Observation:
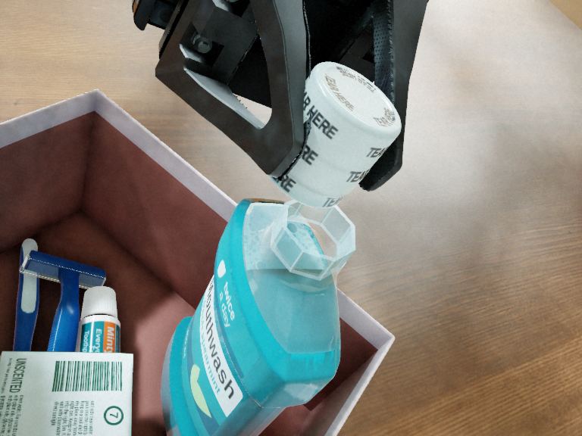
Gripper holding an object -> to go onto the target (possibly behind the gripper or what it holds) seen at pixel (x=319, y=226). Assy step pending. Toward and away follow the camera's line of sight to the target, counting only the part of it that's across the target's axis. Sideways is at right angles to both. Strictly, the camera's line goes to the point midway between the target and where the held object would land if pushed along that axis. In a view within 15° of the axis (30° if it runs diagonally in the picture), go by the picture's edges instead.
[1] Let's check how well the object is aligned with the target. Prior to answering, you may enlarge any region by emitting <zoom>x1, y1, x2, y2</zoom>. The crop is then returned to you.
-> <zoom>150, 30, 430, 310</zoom>
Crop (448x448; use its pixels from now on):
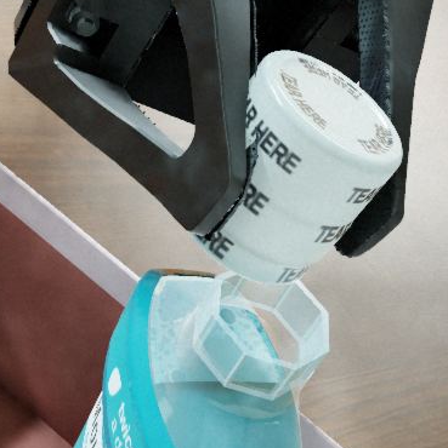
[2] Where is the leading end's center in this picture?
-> (240, 227)
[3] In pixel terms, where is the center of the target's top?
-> (272, 313)
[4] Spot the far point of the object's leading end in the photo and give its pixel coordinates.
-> (261, 194)
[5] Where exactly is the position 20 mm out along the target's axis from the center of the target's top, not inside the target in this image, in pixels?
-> (317, 246)
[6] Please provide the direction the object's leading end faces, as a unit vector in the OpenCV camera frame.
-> [-0.52, 0.62, 0.59]
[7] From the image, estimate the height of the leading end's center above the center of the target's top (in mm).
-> 6.3
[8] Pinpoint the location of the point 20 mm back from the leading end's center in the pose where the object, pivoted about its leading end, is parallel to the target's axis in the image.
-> (281, 154)
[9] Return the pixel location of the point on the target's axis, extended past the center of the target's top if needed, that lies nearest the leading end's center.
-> (285, 293)
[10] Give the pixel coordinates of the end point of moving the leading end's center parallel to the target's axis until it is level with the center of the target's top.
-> (228, 248)
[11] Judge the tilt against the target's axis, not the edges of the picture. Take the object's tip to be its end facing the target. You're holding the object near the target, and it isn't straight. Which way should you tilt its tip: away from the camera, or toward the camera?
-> away
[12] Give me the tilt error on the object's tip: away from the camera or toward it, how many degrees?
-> Toward the camera, 7.8°
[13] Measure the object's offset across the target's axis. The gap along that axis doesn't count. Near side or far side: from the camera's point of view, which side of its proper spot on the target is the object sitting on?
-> Far side
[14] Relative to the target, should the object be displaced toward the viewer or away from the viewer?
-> Toward the viewer
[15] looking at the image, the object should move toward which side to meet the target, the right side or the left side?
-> the right side
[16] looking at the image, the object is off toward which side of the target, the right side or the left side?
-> the left side
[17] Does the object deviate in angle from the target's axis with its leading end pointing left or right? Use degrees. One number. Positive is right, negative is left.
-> -7.3
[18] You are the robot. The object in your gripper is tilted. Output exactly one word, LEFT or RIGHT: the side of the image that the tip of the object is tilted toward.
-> LEFT
